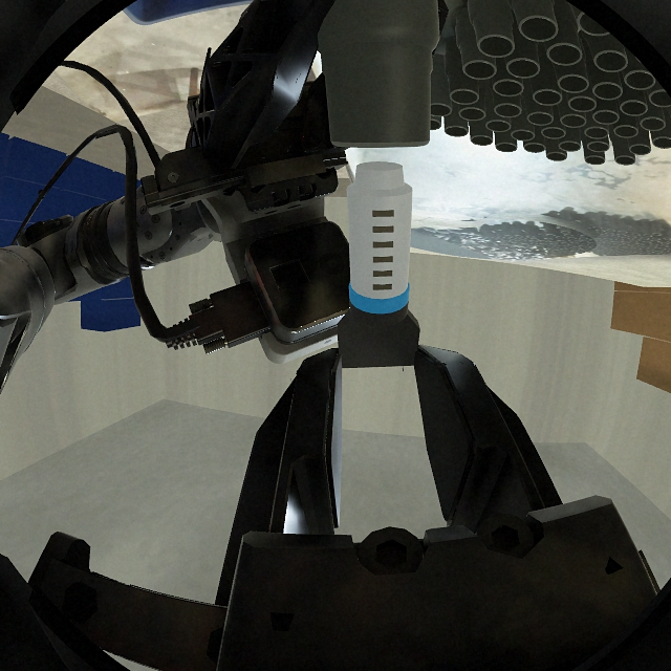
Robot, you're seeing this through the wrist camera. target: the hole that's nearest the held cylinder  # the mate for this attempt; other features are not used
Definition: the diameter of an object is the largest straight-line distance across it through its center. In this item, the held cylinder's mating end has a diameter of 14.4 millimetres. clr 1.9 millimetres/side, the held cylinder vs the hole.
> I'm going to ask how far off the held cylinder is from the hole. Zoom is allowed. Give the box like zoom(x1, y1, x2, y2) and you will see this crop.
zoom(210, 90, 460, 340)
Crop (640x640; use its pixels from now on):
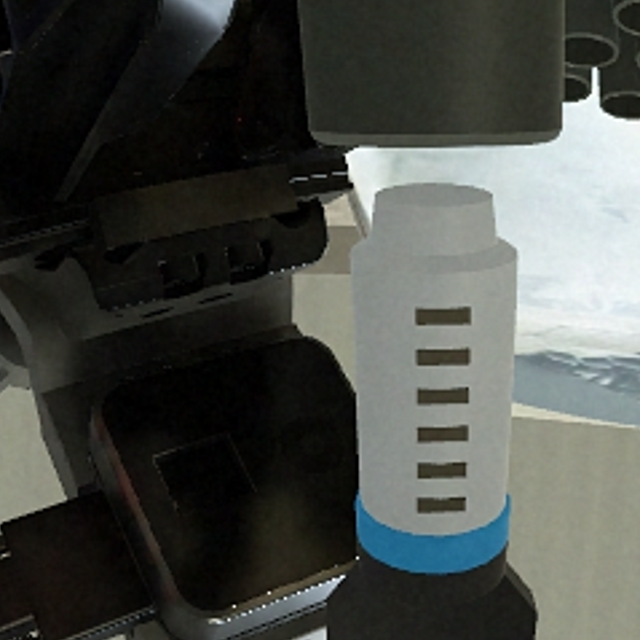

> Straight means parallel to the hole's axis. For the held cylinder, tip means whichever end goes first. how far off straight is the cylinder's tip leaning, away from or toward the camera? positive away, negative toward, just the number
-2.6°

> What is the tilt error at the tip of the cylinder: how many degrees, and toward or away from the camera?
2.6° toward the camera

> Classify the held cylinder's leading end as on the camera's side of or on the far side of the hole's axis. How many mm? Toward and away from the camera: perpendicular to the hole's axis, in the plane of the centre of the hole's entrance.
Hard to tell from this view: somewhere between 9 mm to the camera's side and 2 mm to the far side. I'd look again from closer, or from another side.
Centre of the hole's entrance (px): (435, 134)
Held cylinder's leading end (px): (433, 194)
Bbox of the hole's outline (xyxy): [325, 125, 547, 146]
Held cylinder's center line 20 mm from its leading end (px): (434, 404)
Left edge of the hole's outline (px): (324, 138)
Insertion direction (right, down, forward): [-0.07, -0.80, -0.60]
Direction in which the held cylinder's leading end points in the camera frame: [-0.06, -0.77, -0.64]
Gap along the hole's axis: 5 mm
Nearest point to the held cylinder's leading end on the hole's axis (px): (438, 192)
